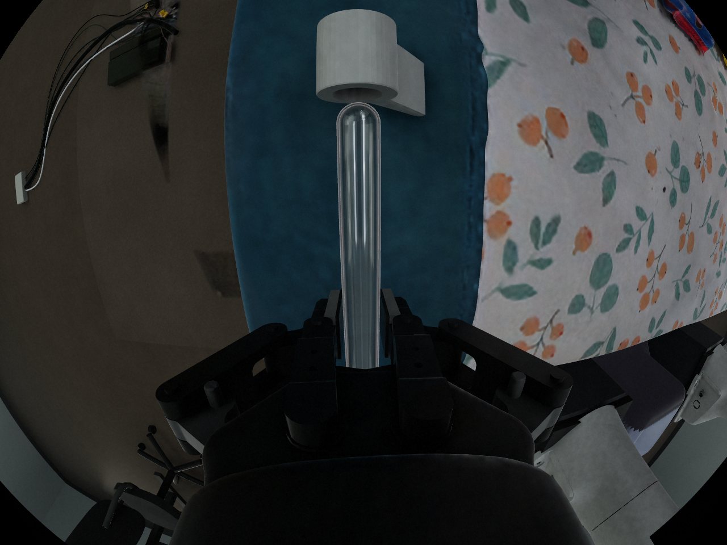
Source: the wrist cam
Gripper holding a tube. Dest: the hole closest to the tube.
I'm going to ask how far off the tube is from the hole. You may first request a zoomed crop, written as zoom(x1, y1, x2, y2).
zoom(260, 10, 480, 230)
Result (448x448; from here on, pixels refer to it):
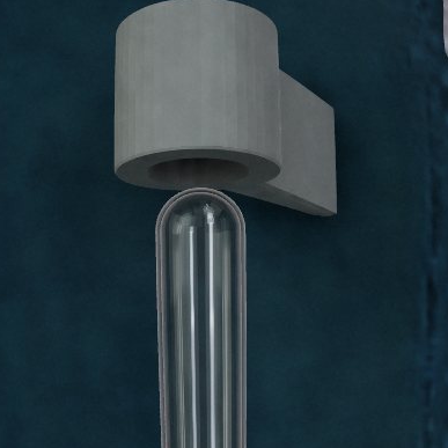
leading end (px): (200, 188)
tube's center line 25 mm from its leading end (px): (201, 297)
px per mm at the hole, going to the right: 4.3
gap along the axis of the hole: 0.0061 m
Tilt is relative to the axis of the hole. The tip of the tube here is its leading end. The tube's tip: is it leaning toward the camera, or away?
toward
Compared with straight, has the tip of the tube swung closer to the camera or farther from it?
closer
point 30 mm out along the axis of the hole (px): (199, 294)
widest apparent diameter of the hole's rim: 105 px
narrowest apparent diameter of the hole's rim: 27 px
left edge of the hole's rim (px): (145, 173)
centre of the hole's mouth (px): (198, 172)
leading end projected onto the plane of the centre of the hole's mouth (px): (199, 163)
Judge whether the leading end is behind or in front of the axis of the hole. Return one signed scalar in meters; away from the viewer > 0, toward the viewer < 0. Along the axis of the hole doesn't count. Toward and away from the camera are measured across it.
-0.0080
